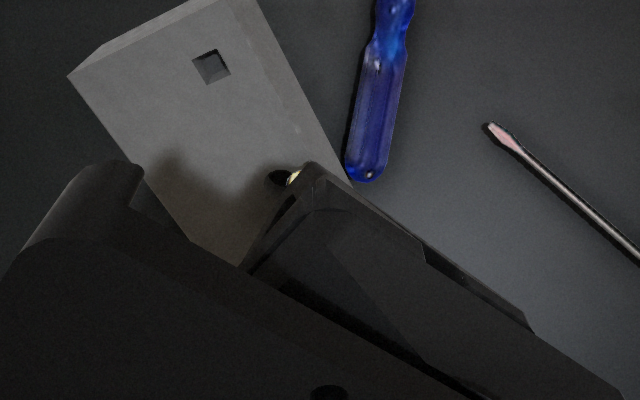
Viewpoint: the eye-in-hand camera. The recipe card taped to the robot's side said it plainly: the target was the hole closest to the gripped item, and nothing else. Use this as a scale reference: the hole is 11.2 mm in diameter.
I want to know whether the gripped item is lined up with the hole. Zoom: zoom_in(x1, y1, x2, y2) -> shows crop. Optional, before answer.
zoom_in(250, 120, 390, 260)
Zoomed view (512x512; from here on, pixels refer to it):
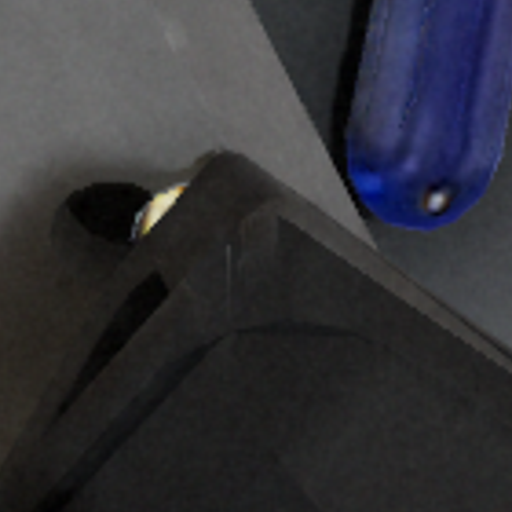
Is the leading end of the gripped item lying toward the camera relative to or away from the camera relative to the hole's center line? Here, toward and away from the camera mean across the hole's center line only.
toward
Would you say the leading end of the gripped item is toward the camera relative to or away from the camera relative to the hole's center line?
toward
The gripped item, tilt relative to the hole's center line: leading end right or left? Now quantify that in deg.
8 degrees left
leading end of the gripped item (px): (193, 228)
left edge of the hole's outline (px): (49, 227)
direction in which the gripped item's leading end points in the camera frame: [-0.10, -0.50, 0.86]
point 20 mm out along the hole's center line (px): (86, 388)
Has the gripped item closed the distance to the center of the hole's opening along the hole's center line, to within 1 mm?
yes
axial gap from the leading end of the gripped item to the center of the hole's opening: 0.6 mm
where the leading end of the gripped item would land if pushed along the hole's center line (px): (194, 224)
